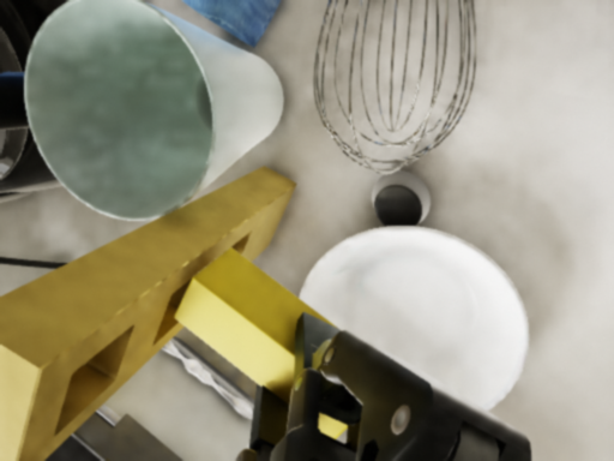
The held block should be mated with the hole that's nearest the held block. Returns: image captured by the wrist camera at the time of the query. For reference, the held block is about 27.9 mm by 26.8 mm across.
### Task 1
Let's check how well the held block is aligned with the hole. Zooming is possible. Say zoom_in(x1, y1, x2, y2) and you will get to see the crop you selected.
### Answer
zoom_in(80, 120, 330, 370)
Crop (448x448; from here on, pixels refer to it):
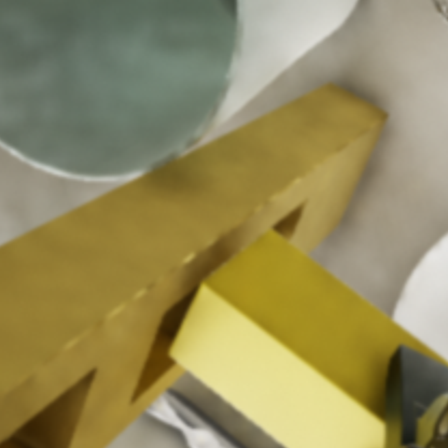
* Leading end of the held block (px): (219, 288)
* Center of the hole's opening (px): (180, 331)
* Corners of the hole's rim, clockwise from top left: (164, 312), (228, 261), (193, 347), (128, 407)
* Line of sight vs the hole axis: 76°
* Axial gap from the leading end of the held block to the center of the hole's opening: 3.5 mm
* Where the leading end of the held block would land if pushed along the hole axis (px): (206, 281)
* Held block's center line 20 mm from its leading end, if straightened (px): (291, 330)
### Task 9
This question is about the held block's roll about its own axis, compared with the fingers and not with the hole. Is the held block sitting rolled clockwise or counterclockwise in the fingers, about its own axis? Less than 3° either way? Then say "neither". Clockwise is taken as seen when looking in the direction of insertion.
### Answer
Counterclockwise
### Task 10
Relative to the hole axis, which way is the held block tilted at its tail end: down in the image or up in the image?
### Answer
Down
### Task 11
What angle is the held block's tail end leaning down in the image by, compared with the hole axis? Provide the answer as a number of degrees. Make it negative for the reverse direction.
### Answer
+7
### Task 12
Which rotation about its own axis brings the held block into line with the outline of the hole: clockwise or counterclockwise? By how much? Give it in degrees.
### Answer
9° clockwise
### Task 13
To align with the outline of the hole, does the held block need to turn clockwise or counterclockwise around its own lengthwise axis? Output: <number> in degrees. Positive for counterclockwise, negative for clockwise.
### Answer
-9
